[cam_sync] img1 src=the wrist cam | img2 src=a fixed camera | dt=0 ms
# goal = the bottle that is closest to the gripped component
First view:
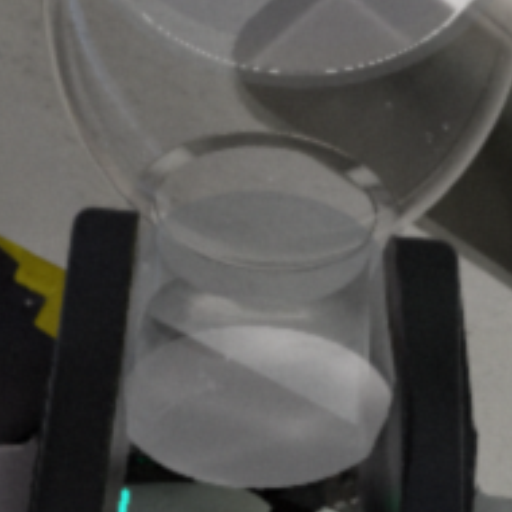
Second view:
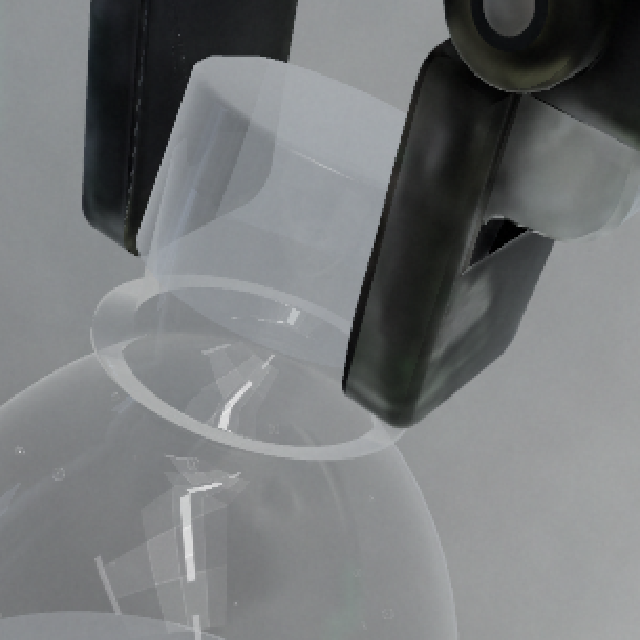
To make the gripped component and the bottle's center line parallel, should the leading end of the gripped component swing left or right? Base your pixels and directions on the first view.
Right
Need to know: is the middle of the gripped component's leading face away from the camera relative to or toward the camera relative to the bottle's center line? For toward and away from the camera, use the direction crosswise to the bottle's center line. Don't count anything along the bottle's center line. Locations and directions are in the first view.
Toward
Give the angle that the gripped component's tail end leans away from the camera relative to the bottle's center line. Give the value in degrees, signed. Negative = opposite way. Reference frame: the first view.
-4.6
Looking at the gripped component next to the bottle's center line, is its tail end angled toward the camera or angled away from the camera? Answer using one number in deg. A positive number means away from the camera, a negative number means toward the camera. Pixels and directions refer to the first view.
-4.6
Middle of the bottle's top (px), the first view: (262, 241)
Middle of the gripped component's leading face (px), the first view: (259, 284)
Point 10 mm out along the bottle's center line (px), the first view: (255, 309)
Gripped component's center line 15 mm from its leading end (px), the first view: (256, 391)
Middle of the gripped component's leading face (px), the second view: (284, 289)
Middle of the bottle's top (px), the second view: (261, 350)
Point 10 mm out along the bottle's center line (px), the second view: (287, 262)
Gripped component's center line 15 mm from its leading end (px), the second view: (338, 151)
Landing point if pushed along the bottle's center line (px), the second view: (266, 349)
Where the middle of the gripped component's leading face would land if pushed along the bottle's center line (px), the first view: (263, 237)
